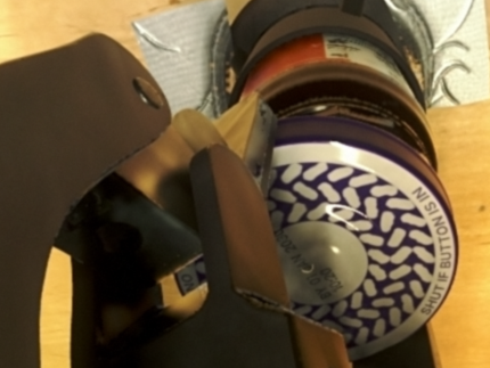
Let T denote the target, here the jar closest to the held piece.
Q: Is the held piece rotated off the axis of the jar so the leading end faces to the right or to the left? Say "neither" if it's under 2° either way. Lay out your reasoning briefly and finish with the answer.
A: Leading end at (314, 243)
10 mm back along its center line: (314, 270)
If it were straight, that would be at (315, 267)
The difference has a component of 1.0 px to the left
At about 4.49 px/mm, that's 1.0 / 4.49 = 0.2 mm
Its back end leans asin(0.2 / 10) = 1° that way, so its leading end points to the right
Answer: neither

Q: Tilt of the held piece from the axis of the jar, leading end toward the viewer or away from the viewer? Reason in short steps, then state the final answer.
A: If it were straight, the held piece would be seen about 32° from end-on
It's seen about 36° from end-on
Its back end leans 36 - 32 = 4° away from the viewer, so its leading end points toward the viewer
Answer: toward

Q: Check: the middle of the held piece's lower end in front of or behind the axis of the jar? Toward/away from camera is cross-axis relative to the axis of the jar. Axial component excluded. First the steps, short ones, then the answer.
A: Leading end at (314, 243), jar at (335, 212)
Gap along the axis ≈ 26.1 mm
Pushed straight on, it lands at (313, 193)
Its miss has a component of 20.4 px toward the viewer
Scale that way ≈ 3.1 px/mm
Offset = 20.4 / 3.1 = 6.6 mm
Answer: in front
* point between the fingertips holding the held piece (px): (317, 224)
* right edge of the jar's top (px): (438, 205)
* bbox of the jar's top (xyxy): [231, 113, 438, 295]
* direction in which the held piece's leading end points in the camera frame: [0.00, -0.53, 0.85]
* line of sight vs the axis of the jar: 29°
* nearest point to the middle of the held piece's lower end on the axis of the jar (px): (340, 264)
